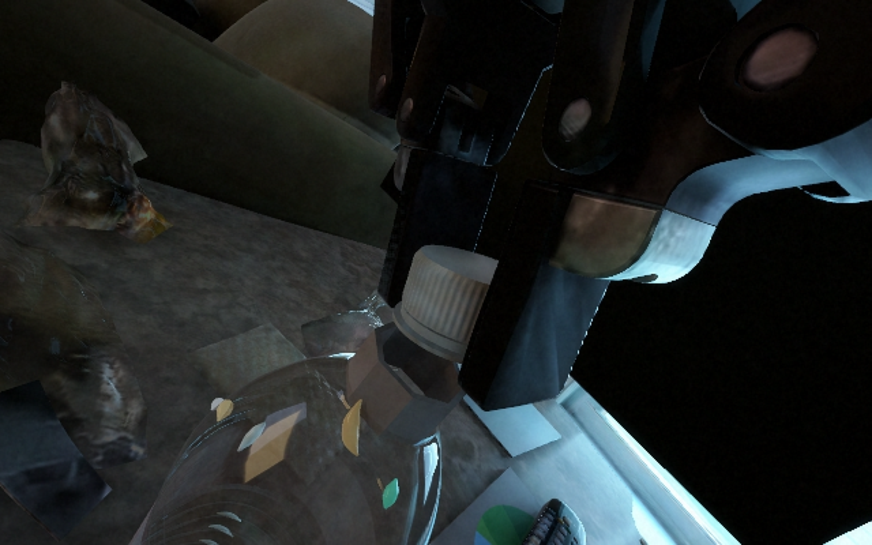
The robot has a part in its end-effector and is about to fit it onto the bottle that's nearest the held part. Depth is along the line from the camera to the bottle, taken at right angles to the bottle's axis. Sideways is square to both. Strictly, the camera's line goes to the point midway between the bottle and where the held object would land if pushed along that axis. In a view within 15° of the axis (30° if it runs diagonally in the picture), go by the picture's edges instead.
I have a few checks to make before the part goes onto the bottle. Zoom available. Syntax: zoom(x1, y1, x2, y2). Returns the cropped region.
zoom(340, 240, 570, 470)
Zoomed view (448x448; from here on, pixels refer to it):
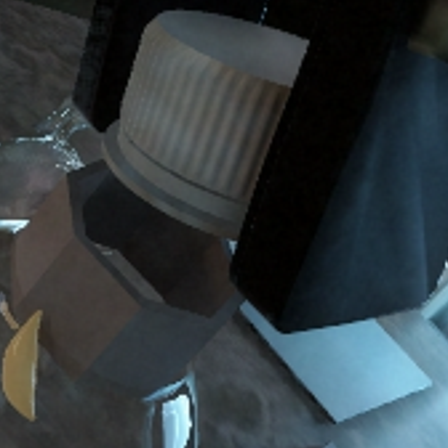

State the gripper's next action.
Tilt the part's upper end 20 degrees to the right, pivoting on its lower end. Move the part 2.0 mm to the left and 6.1 mm nearer to the camera. Then push it straight on.

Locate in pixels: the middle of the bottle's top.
(159, 235)

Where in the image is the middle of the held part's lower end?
(232, 179)

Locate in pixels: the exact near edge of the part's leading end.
(191, 229)

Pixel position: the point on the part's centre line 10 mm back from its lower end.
(260, 98)

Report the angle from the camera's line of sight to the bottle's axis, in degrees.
60

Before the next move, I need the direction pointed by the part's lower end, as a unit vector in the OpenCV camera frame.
[-0.29, 0.92, 0.25]

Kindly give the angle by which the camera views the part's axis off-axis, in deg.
68

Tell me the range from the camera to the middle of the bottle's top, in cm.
8.2 cm

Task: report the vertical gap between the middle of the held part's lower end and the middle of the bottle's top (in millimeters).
8.2

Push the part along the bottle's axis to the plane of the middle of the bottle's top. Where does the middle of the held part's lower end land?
(190, 227)
